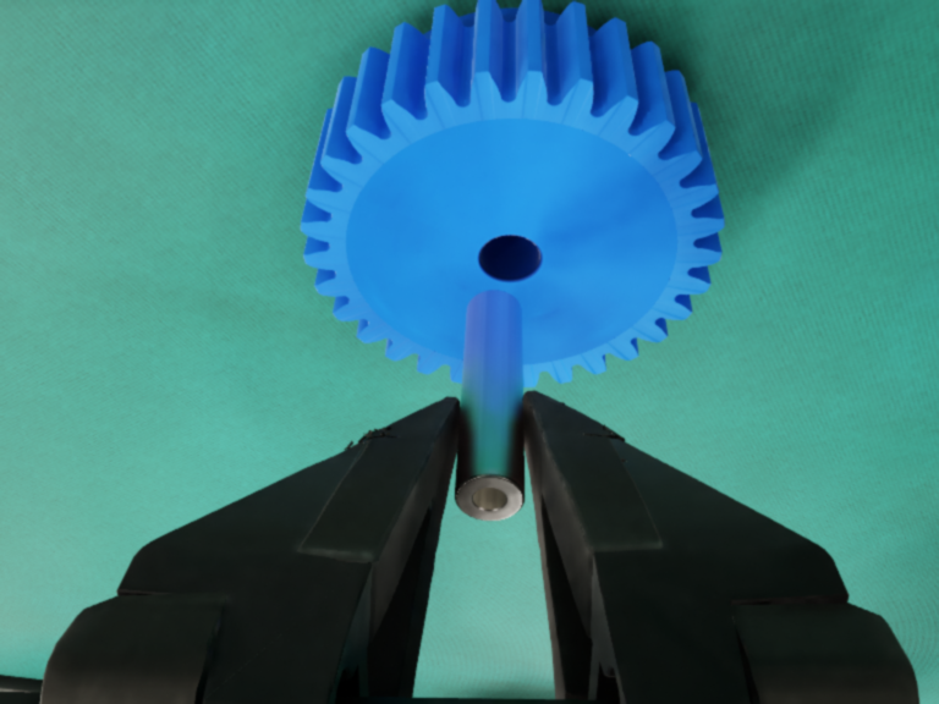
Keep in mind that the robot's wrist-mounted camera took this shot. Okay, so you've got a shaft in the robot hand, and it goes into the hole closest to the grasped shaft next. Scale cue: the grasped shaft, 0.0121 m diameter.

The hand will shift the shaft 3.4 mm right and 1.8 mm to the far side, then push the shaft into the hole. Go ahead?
No. Swing the shaft's tail end 9° to the far side, pivoting on its leading end. Then make that move, and guide it straight in.
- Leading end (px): (494, 311)
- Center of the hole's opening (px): (510, 259)
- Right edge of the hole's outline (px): (540, 259)
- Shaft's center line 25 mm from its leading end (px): (492, 388)
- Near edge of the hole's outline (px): (510, 236)
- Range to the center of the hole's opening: 20.5 cm
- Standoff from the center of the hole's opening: 18.6 mm
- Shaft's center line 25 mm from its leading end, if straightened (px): (492, 402)
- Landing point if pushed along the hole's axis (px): (495, 253)
